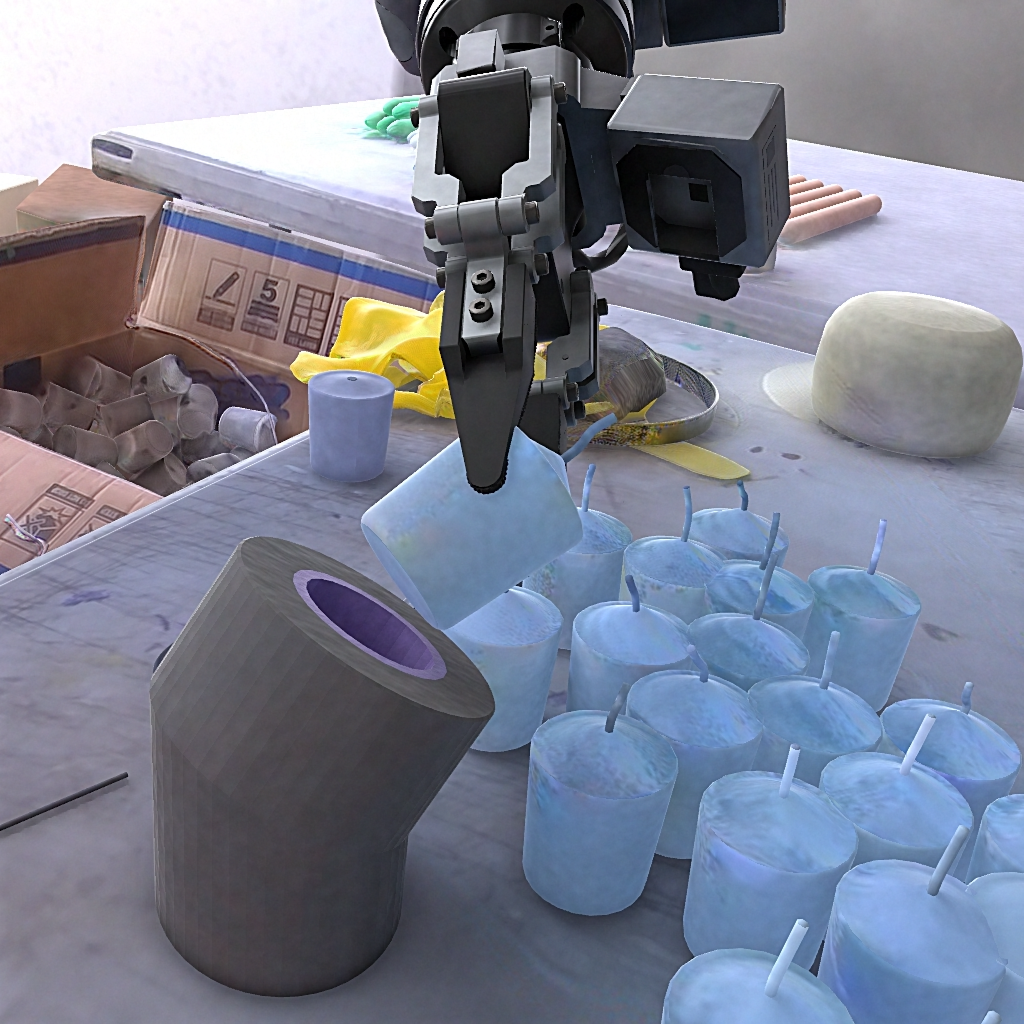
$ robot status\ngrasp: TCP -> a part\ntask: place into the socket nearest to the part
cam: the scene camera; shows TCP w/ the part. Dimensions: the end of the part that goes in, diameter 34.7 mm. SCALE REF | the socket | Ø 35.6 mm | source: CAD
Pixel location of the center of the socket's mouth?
(371, 623)
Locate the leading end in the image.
(399, 576)
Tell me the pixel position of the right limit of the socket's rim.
(434, 665)
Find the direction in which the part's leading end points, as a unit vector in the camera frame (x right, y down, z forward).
[-0.79, 0.57, -0.23]
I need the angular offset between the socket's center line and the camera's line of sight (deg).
74°
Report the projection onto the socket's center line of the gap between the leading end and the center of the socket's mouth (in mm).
13.6 mm
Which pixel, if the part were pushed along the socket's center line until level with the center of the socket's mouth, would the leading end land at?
(367, 623)
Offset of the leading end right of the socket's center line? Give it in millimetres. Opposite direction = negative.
-0.8
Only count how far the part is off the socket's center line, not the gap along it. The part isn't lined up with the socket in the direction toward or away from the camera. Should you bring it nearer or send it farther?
Farther
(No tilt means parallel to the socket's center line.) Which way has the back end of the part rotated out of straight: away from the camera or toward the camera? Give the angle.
Away from the camera, 21°
